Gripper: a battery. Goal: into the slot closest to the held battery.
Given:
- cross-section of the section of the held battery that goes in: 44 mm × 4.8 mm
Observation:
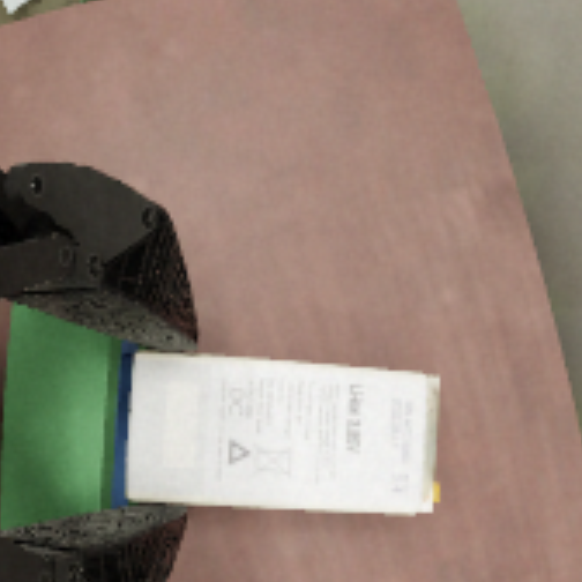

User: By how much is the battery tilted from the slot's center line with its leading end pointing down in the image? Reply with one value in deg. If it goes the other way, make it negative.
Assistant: +1
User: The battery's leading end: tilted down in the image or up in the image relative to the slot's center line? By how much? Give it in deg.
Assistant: 1° down
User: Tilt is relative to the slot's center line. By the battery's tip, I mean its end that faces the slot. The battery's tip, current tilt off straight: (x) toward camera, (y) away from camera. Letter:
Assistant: x
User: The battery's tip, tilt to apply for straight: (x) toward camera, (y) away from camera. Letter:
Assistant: y
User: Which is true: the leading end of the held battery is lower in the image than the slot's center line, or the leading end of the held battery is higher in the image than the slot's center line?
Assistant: higher
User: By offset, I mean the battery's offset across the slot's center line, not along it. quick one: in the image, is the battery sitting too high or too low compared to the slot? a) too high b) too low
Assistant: a
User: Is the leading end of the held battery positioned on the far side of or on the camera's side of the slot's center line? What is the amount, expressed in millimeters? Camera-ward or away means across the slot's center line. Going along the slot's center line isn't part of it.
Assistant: Unclear from this view: somewhere between 11.0 mm to the camera's side and 0.0 mm. A closer look or another angle would help.
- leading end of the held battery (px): [128, 425]
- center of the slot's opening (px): [123, 434]
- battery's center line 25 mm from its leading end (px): [212, 430]
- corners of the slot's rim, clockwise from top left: [122, 351], [136, 354], [126, 512], [112, 517]
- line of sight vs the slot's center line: 65°
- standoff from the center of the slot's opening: 5.0 mm
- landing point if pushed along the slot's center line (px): [113, 423]
